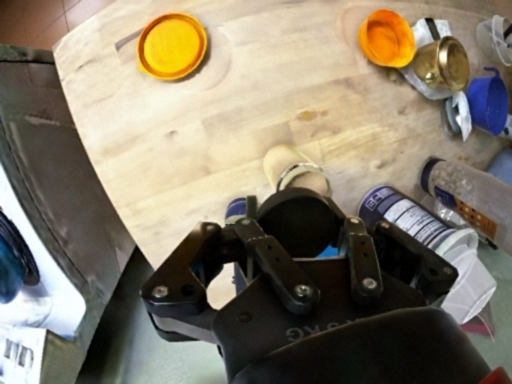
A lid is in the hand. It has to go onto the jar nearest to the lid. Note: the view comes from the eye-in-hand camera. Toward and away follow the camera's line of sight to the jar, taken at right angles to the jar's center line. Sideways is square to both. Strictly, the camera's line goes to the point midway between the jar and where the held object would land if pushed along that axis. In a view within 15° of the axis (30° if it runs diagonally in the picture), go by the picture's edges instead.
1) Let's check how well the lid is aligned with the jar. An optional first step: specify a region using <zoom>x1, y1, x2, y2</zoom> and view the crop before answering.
<zoom>200, 130, 390, 320</zoom>
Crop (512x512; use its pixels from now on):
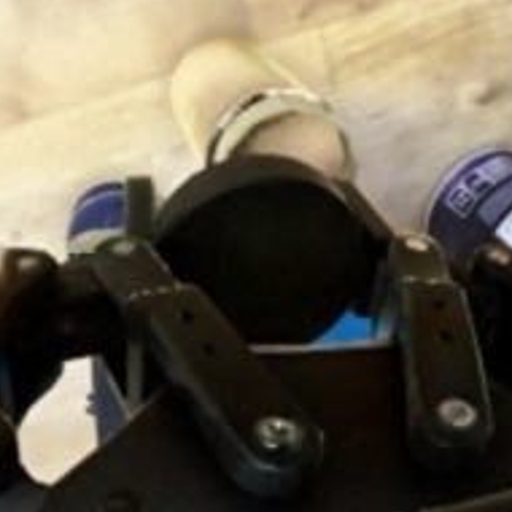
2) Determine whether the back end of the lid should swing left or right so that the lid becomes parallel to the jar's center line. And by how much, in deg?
Right, 4°
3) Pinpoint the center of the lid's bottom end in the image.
(252, 249)
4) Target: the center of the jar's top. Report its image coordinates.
(290, 175)
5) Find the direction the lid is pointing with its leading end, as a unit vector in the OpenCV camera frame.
[-0.02, -0.40, 0.92]
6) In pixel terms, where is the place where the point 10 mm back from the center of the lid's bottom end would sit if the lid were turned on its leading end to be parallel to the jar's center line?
(262, 271)
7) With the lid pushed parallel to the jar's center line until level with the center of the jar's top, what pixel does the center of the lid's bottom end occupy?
(221, 183)
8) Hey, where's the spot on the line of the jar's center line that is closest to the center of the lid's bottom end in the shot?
(335, 238)
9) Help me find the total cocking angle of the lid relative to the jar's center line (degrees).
4°
